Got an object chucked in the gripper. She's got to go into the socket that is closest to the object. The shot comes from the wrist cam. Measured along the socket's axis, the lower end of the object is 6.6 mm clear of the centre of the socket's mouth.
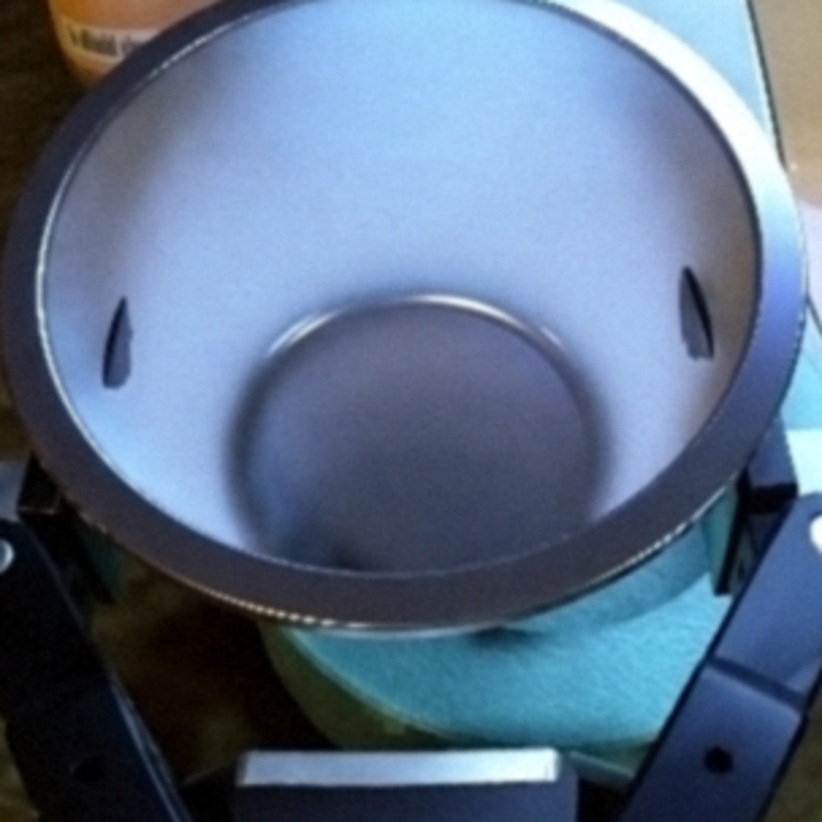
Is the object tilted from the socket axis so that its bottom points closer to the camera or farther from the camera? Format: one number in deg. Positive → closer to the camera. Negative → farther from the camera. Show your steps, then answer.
If it were straight, the object would be seen about 35° from end-on
It's seen about 26° from end-on
Its top leans 35 - 26 = 9° closer to the camera, so its bottom points farther from the camera
So: -9

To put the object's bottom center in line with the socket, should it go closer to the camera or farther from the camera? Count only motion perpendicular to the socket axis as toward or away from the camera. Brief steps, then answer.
Bottom at (416, 451), socket at (546, 444)
Gap along the axis ≈ 6.6 mm
Pushed straight in, it lands at (417, 475)
Its miss has a component of 38.0 px closer to the camera
Scale that way ≈ 5.13 px/mm
Offset = 38.0 / 5.13 = 7.4 mm
So: Farther

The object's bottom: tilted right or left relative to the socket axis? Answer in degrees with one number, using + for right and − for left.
1

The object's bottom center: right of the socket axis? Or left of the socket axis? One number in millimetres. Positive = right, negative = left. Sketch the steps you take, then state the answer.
Bottom at (416, 451), socket at (546, 444)
Gap along the axis ≈ 6.6 mm
Pushed straight in, it lands at (417, 475)
Its miss has a component of 128.0 px left
Scale that way ≈ 6.26 px/mm
Offset = 128.0 / 6.26 = 20.4 mm
So: -20.4

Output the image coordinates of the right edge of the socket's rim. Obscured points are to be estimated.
(749, 452)

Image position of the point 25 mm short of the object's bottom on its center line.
(408, 370)

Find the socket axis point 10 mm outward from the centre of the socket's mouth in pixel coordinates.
(551, 406)

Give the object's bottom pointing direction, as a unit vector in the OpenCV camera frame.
[0.11, 0.54, 0.83]

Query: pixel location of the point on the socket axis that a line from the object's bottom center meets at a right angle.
(550, 420)
